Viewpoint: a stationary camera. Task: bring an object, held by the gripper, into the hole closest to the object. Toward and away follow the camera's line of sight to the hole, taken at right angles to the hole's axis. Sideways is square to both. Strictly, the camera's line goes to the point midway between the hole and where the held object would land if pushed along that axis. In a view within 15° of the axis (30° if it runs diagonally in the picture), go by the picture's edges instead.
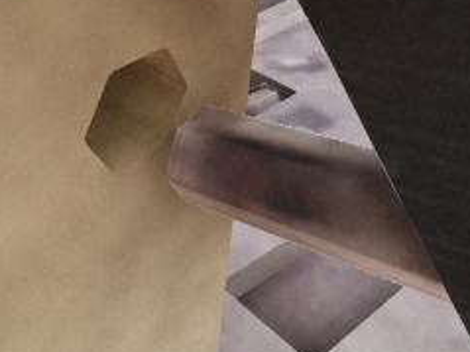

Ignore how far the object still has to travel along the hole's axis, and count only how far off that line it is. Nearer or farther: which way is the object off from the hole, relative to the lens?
Farther
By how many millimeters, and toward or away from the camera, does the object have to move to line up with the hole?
7.3 mm toward the camera.
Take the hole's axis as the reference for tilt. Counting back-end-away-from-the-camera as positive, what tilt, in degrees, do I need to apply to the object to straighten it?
-4 degrees
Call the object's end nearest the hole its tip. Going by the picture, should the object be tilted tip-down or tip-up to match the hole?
tip-up
